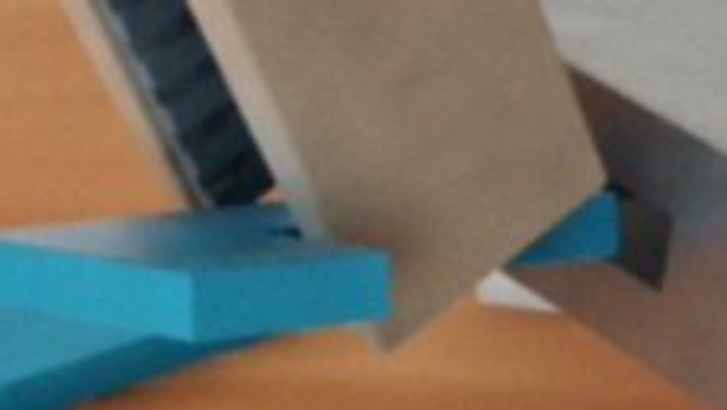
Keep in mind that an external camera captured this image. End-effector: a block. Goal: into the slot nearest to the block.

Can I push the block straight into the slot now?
No. Roll the block 17° clockwise, as seen from its tail end. Then guide it straight in.
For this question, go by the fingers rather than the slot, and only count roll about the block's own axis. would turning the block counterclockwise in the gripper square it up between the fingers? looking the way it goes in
no
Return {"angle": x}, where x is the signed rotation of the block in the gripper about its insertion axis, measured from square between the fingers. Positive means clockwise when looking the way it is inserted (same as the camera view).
{"angle": -16}
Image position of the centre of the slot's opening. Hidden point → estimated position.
(598, 213)
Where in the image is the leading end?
(555, 215)
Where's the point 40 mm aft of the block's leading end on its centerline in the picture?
(80, 268)
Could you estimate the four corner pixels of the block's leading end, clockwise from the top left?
(495, 177), (616, 192), (617, 254), (497, 237)
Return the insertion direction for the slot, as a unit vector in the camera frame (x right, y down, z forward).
[0.84, -0.07, 0.54]
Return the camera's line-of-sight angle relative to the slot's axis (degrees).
52°
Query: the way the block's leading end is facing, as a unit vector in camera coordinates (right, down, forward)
[0.85, -0.06, 0.52]
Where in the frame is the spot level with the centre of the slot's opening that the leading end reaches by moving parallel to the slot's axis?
(597, 210)
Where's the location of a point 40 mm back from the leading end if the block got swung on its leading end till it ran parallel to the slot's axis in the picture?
(88, 276)
